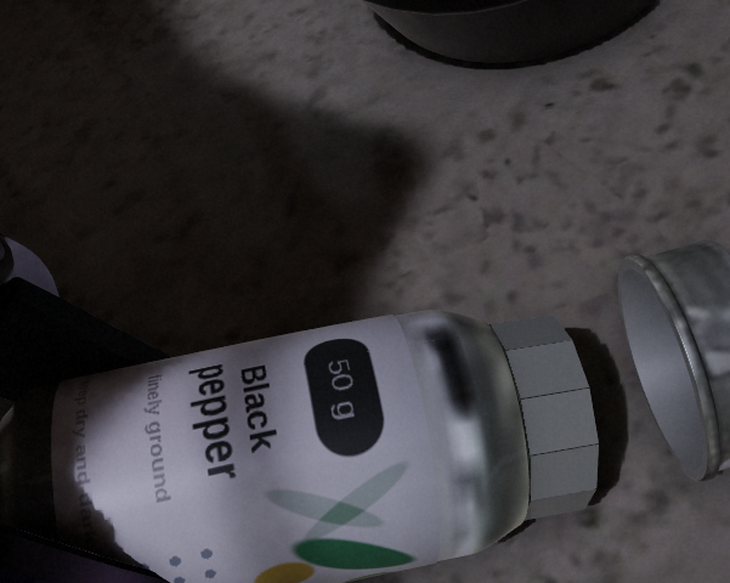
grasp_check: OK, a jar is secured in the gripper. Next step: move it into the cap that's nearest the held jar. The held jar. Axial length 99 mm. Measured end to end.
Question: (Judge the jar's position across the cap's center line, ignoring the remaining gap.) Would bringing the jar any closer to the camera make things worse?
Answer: No
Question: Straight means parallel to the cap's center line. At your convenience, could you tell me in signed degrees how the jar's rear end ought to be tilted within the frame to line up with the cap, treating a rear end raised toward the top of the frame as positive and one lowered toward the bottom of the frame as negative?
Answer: -6.3°
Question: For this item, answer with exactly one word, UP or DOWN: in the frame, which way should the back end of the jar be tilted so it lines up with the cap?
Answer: DOWN
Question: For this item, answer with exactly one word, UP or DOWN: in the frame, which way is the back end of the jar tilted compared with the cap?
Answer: UP
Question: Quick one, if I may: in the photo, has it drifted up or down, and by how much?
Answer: Down, 2.3 mm
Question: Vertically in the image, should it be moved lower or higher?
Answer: Higher
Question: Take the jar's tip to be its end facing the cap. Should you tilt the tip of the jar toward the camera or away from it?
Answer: toward
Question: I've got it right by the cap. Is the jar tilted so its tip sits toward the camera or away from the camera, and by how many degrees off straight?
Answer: Tip away from the camera, 9.8°
